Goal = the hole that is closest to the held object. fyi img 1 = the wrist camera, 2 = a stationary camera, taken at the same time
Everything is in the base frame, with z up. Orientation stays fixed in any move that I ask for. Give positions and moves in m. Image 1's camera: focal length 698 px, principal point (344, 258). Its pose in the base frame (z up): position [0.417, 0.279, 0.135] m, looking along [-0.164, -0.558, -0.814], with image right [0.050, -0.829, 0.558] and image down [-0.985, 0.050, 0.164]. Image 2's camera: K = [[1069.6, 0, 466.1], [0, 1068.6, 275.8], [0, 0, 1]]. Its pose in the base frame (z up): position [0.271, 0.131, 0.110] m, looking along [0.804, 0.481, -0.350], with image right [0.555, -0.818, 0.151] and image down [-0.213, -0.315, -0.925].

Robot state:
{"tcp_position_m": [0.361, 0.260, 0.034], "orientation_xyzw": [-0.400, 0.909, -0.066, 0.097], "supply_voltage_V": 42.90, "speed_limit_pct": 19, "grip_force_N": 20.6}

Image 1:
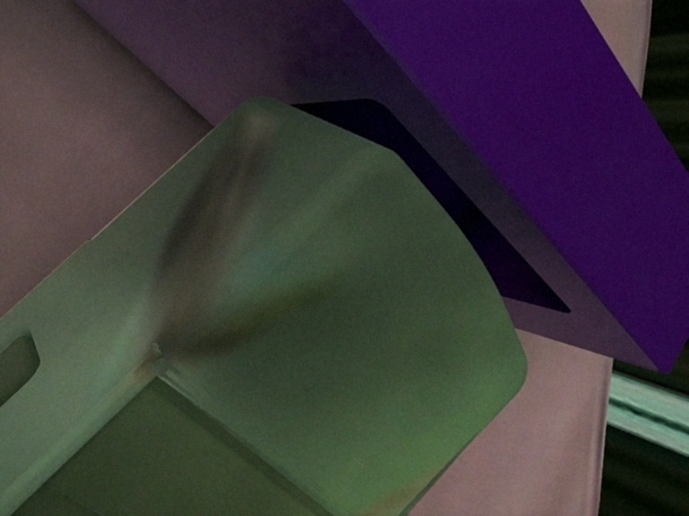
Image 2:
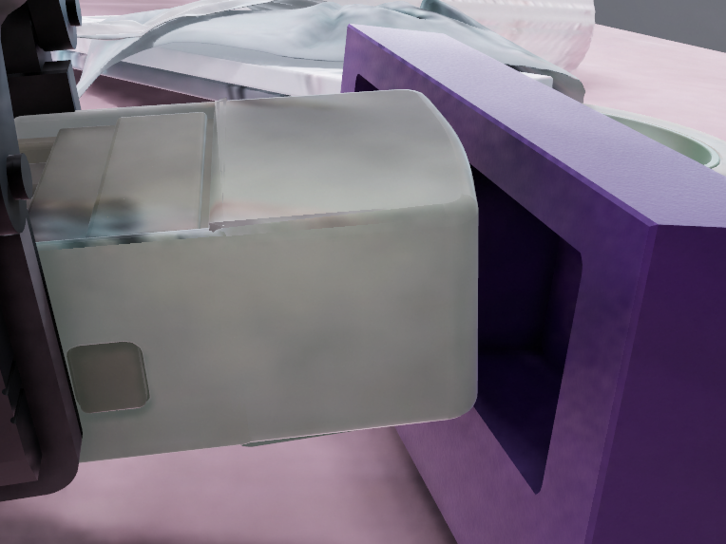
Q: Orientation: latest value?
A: [-0.400, 0.909, -0.066, 0.097]
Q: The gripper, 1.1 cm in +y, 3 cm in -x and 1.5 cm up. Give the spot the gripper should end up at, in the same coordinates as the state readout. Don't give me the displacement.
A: [0.331, 0.271, 0.049]
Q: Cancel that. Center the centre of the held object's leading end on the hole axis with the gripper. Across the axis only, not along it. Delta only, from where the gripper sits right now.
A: [-0.004, -0.005, -0.010]
